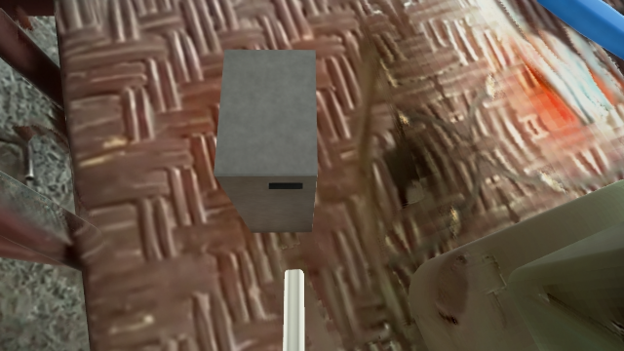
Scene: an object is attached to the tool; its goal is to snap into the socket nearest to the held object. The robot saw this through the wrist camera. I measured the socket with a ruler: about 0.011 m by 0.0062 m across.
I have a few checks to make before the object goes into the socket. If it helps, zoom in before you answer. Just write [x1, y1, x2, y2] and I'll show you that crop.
[180, 131, 400, 351]
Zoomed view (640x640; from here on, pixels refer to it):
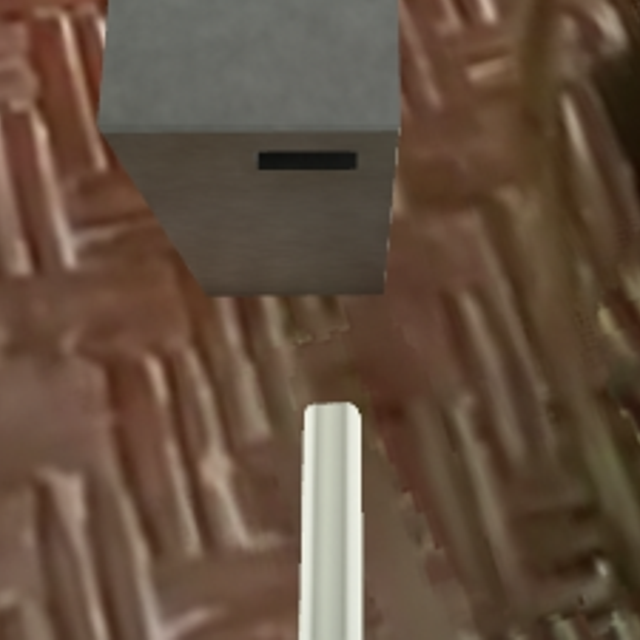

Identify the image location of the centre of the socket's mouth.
(306, 160)

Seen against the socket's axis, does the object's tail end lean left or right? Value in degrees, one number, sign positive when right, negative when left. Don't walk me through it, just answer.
0

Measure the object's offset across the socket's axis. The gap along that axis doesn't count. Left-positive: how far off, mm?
-3.1 mm

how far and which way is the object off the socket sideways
3.1 mm right

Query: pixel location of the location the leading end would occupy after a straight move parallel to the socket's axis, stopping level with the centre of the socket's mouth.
(334, 177)

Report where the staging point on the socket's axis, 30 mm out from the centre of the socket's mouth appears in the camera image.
(301, 449)

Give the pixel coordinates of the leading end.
(333, 407)

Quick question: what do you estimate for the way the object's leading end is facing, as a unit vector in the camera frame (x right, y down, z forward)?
[-0.01, -0.87, 0.49]

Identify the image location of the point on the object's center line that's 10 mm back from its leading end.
(332, 506)

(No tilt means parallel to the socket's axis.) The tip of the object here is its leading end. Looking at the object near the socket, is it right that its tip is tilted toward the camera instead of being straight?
No

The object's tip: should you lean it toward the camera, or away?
toward

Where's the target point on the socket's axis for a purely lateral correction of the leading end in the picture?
(302, 400)

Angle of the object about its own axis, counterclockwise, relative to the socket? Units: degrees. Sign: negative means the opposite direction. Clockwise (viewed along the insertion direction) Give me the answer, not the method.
9

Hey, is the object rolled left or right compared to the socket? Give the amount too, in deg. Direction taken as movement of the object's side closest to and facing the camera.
9° left

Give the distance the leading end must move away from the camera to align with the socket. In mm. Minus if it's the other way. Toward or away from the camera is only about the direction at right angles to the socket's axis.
-5.7

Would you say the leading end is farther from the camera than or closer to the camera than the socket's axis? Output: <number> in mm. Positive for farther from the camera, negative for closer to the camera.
5.7

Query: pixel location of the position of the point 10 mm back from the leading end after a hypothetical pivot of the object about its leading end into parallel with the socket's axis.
(332, 508)
